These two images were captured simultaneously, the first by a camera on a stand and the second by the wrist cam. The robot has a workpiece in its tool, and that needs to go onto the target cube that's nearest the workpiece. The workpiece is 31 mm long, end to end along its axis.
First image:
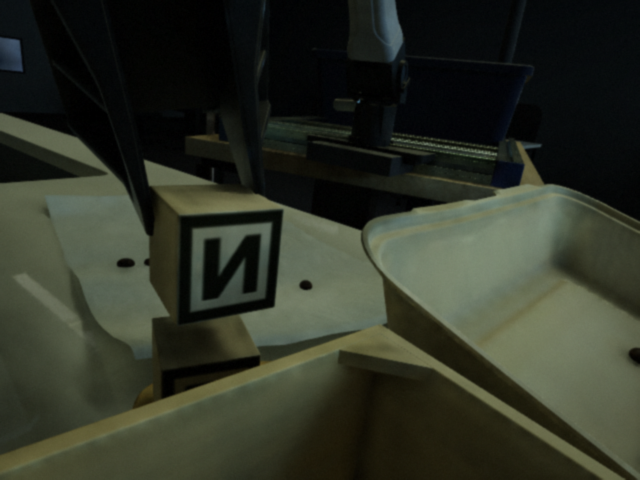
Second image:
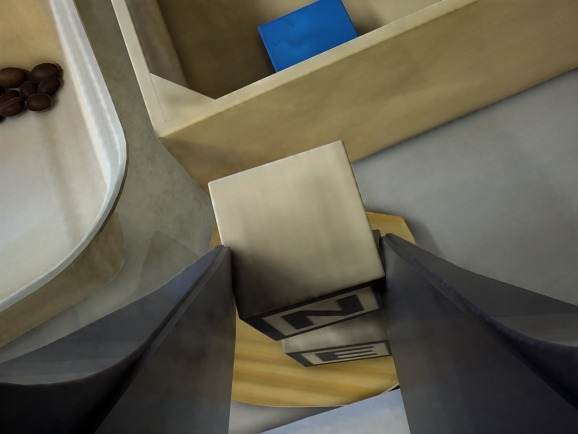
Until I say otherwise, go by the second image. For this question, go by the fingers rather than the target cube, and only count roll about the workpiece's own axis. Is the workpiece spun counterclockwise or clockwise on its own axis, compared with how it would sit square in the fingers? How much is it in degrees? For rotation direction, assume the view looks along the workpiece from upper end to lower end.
11 degrees counterclockwise
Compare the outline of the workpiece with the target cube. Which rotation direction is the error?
Counterclockwise
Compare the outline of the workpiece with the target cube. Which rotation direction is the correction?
Clockwise
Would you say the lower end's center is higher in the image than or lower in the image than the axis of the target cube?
higher
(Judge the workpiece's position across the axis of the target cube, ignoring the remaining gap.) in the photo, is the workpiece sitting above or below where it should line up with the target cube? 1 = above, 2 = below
1
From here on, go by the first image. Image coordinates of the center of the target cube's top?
x=204, y=334
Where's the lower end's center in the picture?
x=210, y=294
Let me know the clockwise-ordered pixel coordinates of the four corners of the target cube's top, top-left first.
x=151, y=317, x=237, y=308, x=261, y=353, x=160, y=369
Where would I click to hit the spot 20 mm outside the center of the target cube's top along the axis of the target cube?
x=206, y=277
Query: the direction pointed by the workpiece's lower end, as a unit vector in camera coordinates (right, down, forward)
[-0.11, 0.94, 0.33]
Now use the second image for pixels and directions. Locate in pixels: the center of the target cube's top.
x=331, y=290
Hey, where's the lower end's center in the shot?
x=317, y=265
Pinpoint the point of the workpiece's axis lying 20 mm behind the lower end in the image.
x=303, y=241
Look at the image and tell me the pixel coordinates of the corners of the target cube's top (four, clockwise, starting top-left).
x=271, y=245, x=379, y=227, x=397, y=338, x=282, y=354
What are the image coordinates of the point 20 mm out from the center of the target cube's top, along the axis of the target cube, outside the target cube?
x=320, y=271
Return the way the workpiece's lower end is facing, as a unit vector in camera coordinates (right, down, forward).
[0.19, 0.32, 0.93]
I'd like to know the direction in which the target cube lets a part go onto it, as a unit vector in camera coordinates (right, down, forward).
[0.20, 0.31, 0.93]
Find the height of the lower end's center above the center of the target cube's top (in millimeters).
15.6
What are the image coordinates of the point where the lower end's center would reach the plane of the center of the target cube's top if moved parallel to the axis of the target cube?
x=326, y=280
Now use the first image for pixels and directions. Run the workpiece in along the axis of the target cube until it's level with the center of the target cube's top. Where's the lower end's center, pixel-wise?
x=208, y=339
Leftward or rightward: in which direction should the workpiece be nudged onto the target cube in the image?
Leftward
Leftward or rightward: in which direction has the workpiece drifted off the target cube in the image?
Rightward
